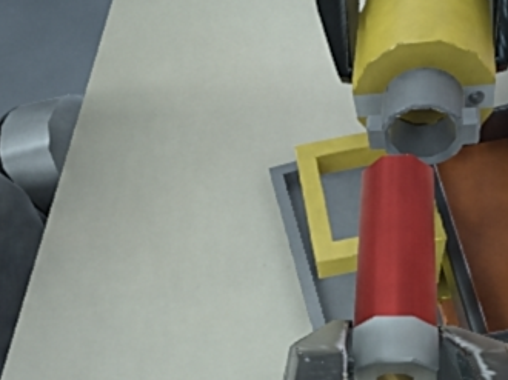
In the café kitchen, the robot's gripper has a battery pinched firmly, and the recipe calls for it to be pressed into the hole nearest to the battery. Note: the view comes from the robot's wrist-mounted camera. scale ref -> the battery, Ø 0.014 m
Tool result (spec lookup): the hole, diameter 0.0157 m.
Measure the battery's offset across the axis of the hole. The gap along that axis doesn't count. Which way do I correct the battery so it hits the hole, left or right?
right
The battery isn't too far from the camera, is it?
No, it isn't.
